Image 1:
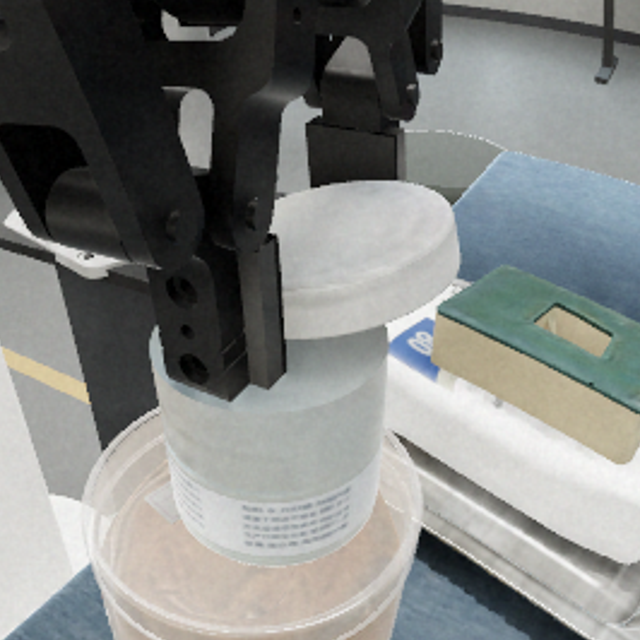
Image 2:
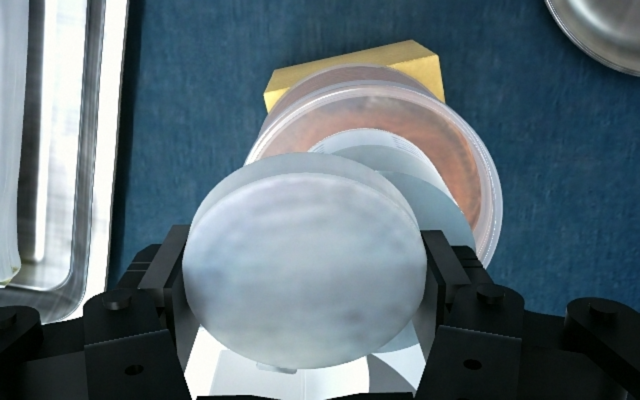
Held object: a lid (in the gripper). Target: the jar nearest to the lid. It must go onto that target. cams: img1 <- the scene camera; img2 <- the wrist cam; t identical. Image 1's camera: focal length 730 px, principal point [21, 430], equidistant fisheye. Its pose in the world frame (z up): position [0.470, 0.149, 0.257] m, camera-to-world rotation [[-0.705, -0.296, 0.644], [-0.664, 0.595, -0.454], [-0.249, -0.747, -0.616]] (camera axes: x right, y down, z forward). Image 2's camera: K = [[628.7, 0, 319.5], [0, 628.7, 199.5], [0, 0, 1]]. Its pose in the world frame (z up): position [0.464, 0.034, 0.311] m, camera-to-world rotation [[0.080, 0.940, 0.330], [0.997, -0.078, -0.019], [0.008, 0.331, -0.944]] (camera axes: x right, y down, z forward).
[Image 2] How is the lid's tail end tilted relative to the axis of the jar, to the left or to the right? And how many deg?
0°

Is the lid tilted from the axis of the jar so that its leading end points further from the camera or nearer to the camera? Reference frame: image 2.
Nearer

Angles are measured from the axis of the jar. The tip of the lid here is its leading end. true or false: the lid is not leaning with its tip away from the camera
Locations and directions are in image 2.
true

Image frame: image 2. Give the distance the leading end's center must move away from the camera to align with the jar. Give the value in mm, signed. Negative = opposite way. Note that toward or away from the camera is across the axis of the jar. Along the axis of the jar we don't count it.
8.2

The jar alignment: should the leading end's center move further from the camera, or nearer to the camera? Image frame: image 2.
Further
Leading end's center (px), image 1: [335, 273]
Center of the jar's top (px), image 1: [268, 333]
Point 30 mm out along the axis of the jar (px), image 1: [256, 193]
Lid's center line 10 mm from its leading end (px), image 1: [324, 228]
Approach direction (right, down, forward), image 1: [0.25, 0.75, 0.62]
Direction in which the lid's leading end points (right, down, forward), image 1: [0.39, 0.79, 0.47]
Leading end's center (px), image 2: [305, 254]
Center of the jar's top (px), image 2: [375, 267]
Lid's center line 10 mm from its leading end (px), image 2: [305, 282]
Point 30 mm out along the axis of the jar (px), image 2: [390, 334]
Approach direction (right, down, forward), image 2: [-0.01, -0.33, 0.94]
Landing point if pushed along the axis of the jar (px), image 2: [305, 242]
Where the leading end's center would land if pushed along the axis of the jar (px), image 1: [336, 302]

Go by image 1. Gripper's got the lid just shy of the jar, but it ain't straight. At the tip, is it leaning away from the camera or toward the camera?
Toward

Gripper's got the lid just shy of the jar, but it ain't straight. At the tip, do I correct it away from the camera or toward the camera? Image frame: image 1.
Away
